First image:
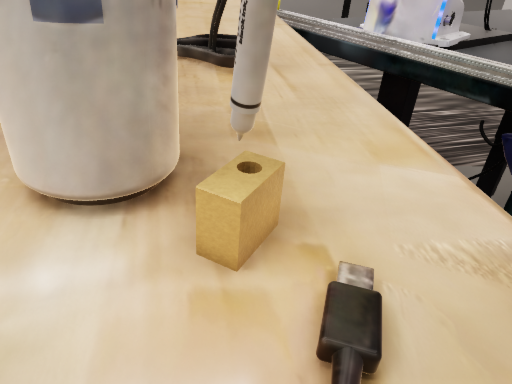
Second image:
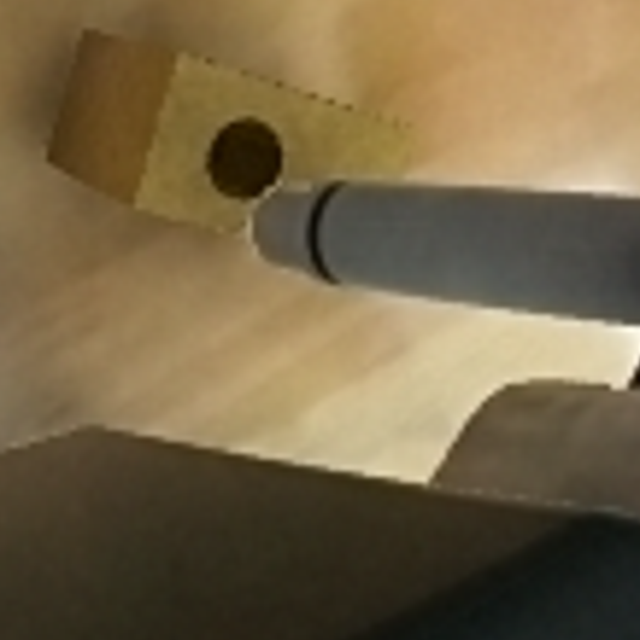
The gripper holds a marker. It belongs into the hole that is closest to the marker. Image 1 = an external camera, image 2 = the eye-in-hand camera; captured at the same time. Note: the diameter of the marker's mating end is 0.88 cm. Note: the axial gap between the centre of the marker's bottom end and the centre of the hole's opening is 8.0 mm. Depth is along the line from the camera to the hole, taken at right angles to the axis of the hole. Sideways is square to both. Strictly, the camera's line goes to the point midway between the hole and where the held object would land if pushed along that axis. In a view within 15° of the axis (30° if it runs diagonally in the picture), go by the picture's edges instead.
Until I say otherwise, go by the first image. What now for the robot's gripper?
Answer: Tilt the marker's tail end 5.1 degrees to the left and 12.5 degrees further from the camera, pivoting on its leading end. Shift the marker 4.4 mm to the right and 5.5 mm nearer to the camera. Then slide it straight in.
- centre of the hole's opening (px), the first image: [249, 167]
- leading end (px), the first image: [239, 140]
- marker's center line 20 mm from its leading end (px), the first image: [246, 92]
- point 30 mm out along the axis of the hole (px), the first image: [255, 86]
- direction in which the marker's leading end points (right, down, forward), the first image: [-0.16, 0.70, 0.69]
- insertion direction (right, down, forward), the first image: [-0.07, 0.85, 0.53]
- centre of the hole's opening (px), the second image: [245, 159]
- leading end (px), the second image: [241, 224]
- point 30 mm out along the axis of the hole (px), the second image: [394, 211]
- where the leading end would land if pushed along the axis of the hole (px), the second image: [208, 209]
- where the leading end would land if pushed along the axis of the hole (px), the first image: [238, 159]
